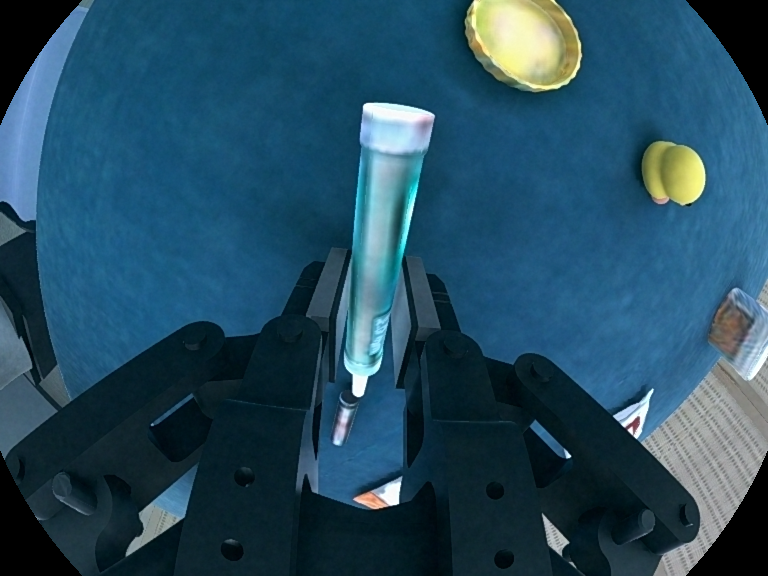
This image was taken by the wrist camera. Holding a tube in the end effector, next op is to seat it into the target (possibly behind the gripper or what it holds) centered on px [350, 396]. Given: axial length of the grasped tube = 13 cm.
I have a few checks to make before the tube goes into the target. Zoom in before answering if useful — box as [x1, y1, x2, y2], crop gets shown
[320, 320, 420, 420]
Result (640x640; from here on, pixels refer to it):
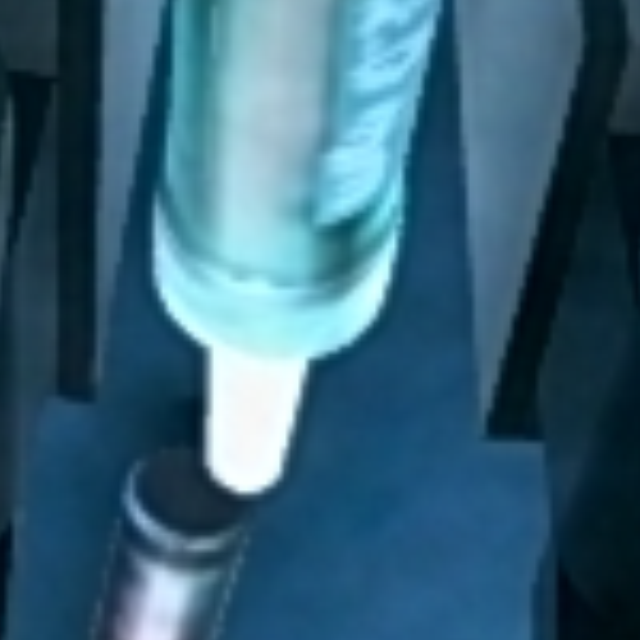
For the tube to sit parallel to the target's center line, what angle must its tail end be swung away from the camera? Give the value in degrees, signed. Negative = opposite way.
16.8
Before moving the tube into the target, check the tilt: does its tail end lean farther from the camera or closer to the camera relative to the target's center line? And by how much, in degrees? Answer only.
closer, 16.8°
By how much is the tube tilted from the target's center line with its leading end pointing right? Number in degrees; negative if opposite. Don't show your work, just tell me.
4.2
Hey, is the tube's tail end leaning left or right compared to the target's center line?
left
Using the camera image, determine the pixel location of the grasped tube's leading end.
x=244, y=459
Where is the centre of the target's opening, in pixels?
x=192, y=491
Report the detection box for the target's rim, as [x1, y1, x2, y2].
[137, 450, 247, 534]
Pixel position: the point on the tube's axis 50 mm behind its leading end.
x=293, y=96
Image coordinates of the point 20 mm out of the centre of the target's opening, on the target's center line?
x=237, y=328
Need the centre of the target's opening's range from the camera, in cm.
15.7 cm
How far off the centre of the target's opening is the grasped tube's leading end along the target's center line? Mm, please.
5.5 mm
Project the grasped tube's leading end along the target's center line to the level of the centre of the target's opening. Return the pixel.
x=232, y=500
